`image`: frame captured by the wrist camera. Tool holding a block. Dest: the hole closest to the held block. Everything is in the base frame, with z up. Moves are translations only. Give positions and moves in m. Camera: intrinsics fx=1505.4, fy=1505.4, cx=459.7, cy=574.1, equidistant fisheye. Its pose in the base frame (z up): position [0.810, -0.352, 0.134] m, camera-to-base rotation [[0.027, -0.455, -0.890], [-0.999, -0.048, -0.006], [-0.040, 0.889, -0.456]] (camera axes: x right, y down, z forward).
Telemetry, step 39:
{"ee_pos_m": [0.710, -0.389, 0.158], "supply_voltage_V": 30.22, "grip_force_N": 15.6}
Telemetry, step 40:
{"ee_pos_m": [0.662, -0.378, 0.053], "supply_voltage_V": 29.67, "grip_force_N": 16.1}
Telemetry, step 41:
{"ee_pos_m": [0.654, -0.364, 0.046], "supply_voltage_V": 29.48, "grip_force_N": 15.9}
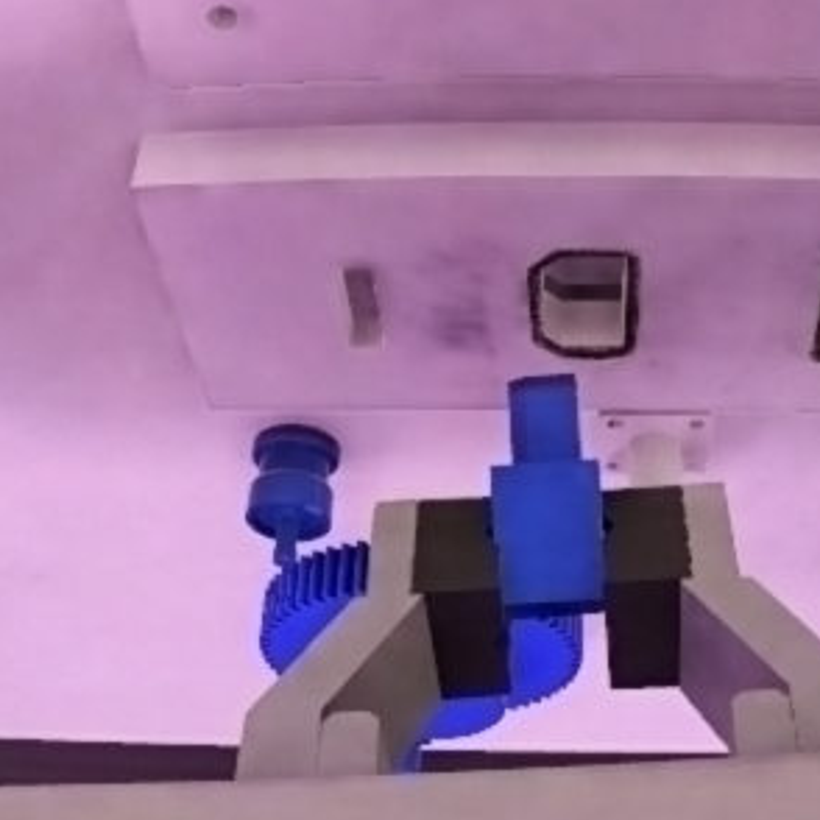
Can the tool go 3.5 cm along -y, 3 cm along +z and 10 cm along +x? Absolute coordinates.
[0.754, -0.399, 0.076]
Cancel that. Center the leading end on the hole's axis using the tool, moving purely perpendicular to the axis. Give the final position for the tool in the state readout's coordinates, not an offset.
[0.647, -0.369, 0.046]
